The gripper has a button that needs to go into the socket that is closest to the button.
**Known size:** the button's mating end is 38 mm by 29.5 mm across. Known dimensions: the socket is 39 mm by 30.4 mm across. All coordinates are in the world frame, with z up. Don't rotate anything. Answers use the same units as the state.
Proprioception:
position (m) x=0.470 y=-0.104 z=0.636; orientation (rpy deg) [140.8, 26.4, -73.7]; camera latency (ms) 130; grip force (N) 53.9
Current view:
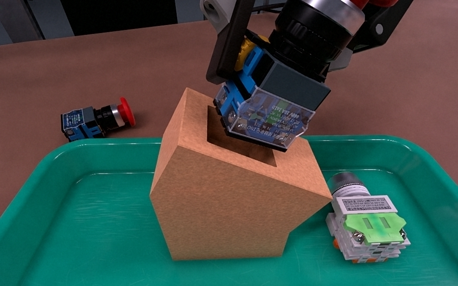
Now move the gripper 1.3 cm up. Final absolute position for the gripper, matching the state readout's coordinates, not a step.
x=0.470 y=-0.104 z=0.649
